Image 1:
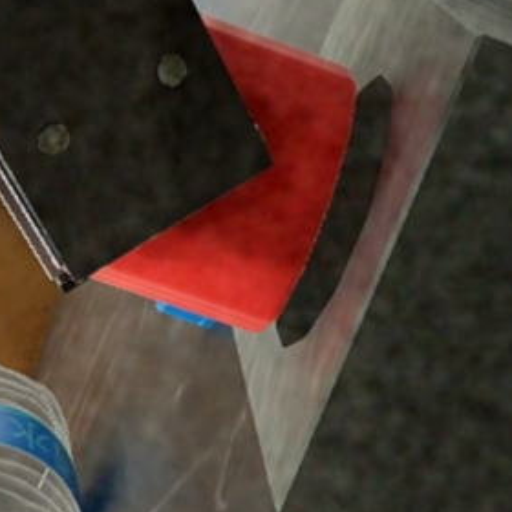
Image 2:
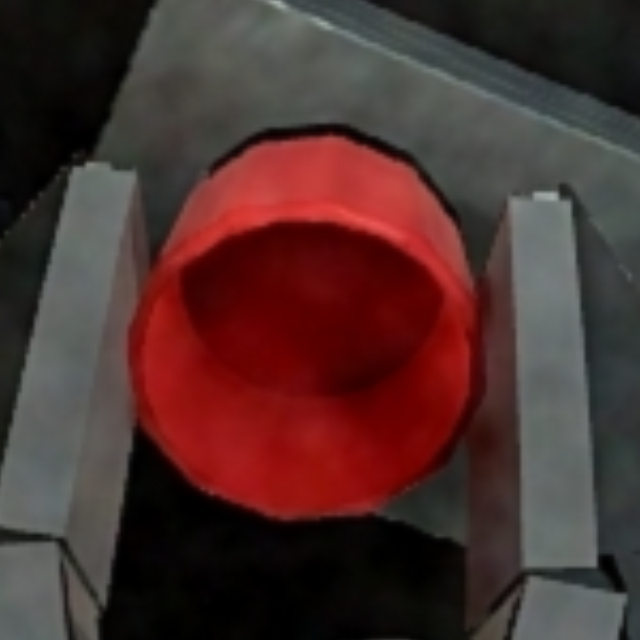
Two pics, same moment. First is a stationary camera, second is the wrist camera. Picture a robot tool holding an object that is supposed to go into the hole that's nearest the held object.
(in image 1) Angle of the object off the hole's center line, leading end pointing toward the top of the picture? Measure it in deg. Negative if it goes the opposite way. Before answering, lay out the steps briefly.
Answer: Leading end at (309, 201)
10 mm back along its center line: (236, 177)
If it were straight, that would be at (237, 175)
The difference has a component of 2.0 px toward the bottom of the picture
At about 7.89 px/mm, that's 2.0 / 7.89 = 0.3 mm
Its rear end leans asin(0.3 / 10) = 2° that way, so its leading end points toward the top of the picture
Final answer: +2
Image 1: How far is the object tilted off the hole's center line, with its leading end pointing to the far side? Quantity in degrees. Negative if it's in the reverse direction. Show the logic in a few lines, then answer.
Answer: Leading end at (309, 201)
10 mm back along its center line: (236, 177)
If it were straight, that would be at (237, 175)
The difference has a component of 0.9 px to the far side
At about 1.33 px/mm, that's 0.9 / 1.33 = 0.7 mm
Its rear end leans asin(0.7 / 10) = 4° that way, so its leading end points to the near side
Final answer: -4
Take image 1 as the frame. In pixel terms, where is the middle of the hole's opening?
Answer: (332, 209)
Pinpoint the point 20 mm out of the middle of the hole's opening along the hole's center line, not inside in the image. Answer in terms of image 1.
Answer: (186, 156)
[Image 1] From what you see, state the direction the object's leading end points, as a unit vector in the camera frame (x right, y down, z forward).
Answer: [0.93, 0.32, 0.17]
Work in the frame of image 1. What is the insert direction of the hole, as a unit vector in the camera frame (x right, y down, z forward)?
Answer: [0.91, 0.35, 0.24]
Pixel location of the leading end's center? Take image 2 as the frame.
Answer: (314, 274)
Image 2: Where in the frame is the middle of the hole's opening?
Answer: (316, 265)
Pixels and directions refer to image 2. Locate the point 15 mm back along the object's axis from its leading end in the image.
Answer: (311, 320)
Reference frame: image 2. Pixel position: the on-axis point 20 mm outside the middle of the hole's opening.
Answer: (298, 328)
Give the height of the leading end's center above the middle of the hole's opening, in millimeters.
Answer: 3.1 mm
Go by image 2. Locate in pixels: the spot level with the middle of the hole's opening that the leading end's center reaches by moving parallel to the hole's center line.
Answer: (317, 265)
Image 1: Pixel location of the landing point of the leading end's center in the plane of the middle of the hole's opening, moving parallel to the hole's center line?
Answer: (331, 209)
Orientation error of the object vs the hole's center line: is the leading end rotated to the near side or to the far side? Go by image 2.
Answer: far side
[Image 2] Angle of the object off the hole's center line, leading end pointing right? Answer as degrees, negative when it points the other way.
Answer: -4
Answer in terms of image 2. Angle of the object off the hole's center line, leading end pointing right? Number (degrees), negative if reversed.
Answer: -4
